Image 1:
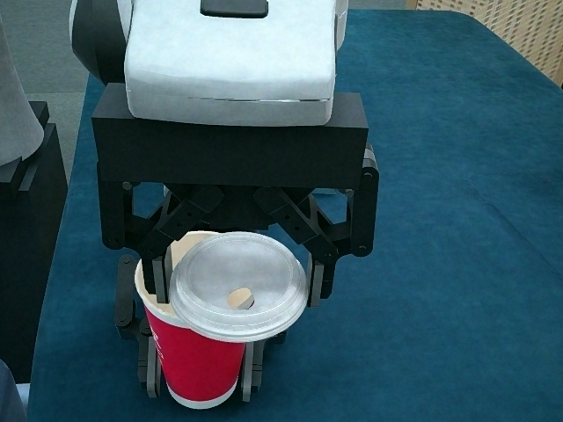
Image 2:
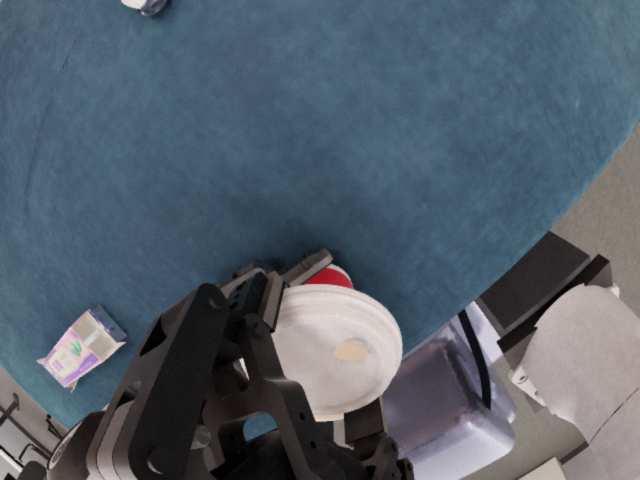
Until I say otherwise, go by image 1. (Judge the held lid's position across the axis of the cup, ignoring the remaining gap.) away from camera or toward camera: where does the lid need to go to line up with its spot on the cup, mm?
away from camera, 19.8 mm
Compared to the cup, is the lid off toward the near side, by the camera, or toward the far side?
Toward the near side, 19.8 mm.
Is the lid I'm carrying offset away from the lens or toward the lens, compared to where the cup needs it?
It's offset toward the lens.
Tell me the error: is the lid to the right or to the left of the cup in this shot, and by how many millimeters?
To the right, 24.1 millimeters
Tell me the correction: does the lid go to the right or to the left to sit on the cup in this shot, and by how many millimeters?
To the left, 24.1 millimeters
